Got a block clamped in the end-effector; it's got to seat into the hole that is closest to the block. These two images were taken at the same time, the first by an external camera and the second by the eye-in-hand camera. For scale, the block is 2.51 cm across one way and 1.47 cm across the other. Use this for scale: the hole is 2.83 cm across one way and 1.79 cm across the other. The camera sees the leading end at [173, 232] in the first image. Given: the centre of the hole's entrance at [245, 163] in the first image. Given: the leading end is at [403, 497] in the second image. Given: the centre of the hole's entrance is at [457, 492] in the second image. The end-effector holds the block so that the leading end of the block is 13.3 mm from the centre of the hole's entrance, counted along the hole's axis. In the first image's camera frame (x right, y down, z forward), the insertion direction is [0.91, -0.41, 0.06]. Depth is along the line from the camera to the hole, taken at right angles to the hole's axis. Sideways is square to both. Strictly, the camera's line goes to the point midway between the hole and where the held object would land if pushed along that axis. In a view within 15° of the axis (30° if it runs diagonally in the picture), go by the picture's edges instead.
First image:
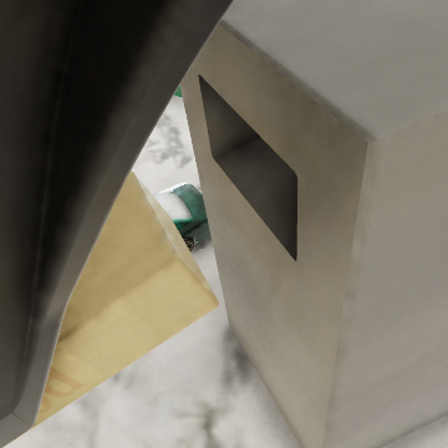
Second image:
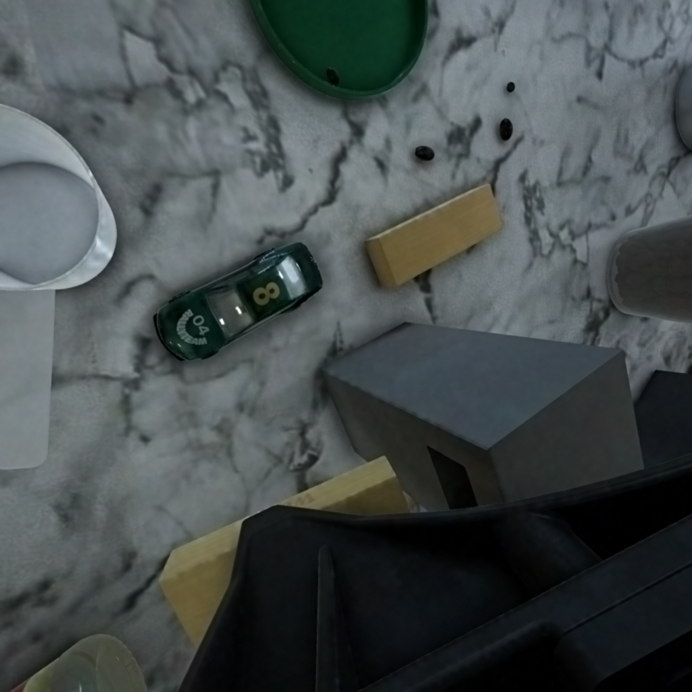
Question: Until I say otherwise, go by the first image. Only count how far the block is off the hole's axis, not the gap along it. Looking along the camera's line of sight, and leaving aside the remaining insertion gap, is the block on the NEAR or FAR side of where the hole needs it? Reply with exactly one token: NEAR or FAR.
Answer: FAR

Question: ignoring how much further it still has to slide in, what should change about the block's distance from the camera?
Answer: make it closer

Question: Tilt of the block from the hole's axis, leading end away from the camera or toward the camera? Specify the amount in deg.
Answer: 12 degrees toward

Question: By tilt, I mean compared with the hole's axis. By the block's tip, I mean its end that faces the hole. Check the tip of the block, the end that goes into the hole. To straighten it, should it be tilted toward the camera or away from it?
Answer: Away from it

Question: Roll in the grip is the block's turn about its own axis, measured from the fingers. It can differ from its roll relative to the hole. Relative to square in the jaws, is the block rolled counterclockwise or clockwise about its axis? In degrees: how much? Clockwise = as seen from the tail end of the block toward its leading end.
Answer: 8 degrees counterclockwise

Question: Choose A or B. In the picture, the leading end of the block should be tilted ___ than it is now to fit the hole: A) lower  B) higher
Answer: A

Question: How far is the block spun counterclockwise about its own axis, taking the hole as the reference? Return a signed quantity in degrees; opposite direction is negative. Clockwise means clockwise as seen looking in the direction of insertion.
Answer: +6

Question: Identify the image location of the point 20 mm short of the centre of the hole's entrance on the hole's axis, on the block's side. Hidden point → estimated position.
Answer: [125, 217]

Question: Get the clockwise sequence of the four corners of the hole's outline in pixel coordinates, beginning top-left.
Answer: [197, 72], [297, 174], [296, 263], [212, 156]

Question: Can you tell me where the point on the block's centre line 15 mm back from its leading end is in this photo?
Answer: [103, 282]

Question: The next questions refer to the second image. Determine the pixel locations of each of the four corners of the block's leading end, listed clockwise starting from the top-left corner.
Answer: [384, 454], [395, 474], [424, 544], [410, 517]

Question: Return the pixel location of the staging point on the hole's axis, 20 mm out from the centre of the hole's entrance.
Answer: [406, 530]

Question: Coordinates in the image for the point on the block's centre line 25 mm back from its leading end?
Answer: [331, 530]

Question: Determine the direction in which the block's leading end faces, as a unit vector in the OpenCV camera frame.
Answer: [0.92, -0.39, 0.07]

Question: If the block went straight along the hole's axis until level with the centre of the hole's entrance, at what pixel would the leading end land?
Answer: [435, 474]

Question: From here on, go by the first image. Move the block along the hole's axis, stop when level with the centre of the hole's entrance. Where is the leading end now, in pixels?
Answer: [244, 200]
